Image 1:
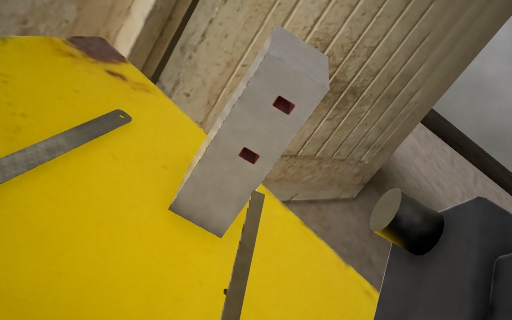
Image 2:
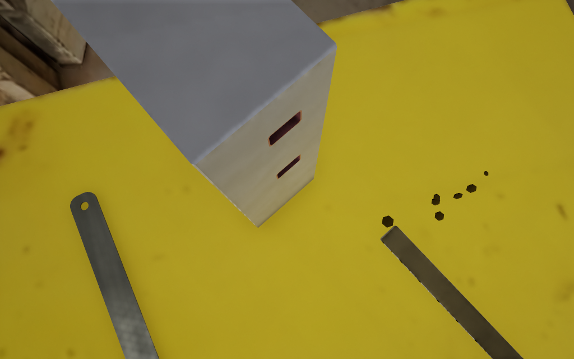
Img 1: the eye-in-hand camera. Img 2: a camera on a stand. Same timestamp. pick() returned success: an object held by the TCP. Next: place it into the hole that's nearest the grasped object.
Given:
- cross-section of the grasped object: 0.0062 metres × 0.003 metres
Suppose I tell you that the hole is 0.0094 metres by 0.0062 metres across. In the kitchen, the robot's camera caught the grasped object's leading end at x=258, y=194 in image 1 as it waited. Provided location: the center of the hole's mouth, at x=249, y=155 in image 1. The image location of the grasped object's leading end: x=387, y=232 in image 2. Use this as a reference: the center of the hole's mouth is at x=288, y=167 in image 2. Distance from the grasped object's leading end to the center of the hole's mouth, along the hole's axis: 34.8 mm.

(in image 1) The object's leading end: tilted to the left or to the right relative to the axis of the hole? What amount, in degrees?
1 deg right
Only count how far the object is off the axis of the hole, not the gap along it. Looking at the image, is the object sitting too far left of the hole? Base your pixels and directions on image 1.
No
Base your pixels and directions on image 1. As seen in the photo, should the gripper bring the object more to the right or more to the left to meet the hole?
It should bring it more to the left.
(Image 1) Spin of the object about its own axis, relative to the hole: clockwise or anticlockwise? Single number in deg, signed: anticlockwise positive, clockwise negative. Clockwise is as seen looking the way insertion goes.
+9
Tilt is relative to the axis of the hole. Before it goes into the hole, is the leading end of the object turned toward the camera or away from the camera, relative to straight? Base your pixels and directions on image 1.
toward
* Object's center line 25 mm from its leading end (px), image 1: x=250, y=230
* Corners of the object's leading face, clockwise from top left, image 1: x=253, y=189, x=265, y=194, x=263, y=198, x=250, y=193
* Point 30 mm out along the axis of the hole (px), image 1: x=241, y=185
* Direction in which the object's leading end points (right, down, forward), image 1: [0.14, -0.54, 0.83]
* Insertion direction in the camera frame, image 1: [0.11, -0.47, 0.87]
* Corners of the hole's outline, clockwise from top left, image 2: x=277, y=174, x=299, y=154, x=299, y=160, x=278, y=178
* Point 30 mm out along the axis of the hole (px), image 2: x=355, y=238
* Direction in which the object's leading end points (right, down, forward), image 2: [-0.68, -0.73, 0.11]
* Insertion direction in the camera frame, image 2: [-0.66, -0.72, 0.19]
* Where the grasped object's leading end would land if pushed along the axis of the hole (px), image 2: x=307, y=147
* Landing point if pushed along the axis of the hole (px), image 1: x=265, y=158
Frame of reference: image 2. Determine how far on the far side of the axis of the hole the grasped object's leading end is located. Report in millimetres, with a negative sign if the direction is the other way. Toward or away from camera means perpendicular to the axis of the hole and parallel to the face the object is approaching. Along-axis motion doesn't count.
-2
